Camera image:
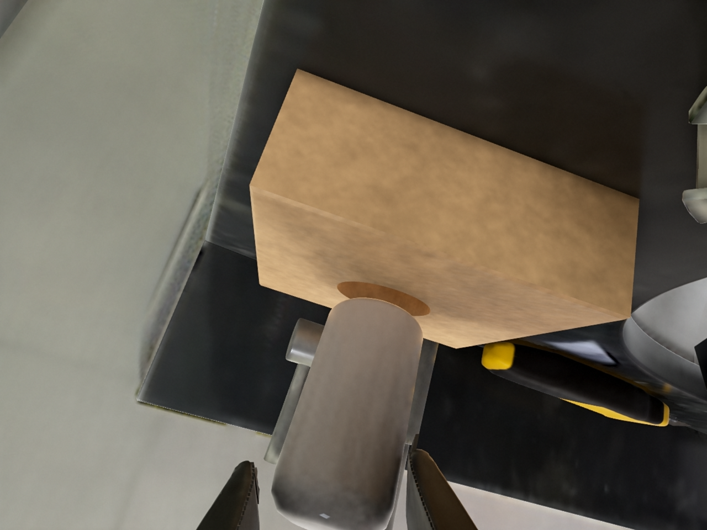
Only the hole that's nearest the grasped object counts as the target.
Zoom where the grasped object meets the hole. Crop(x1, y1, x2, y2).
crop(200, 180, 550, 530)
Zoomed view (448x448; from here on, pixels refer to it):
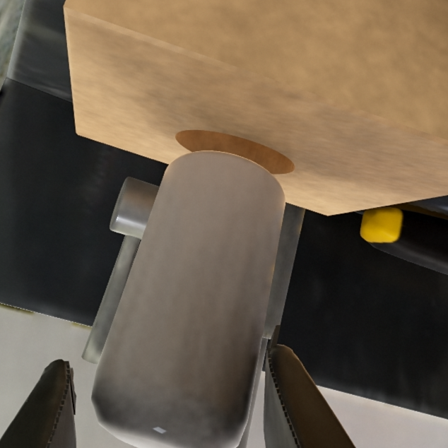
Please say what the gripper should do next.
Swing the grasped object's rear end 20° further from the camera, pivoting on its leading end. Shift the grasped object 2.1 mm further from the camera. Then slide it straight in.
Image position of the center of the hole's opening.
[234, 153]
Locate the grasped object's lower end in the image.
[225, 184]
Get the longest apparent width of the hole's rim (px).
124 px
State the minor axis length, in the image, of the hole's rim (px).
31 px
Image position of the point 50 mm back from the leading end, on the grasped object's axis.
[164, 418]
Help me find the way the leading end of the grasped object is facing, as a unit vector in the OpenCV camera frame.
[0.25, -0.75, 0.61]
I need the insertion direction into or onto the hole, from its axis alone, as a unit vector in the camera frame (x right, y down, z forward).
[0.27, -0.91, 0.31]
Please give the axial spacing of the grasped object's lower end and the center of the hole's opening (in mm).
8.3 mm
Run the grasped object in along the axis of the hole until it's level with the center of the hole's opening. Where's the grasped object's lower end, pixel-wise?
[234, 151]
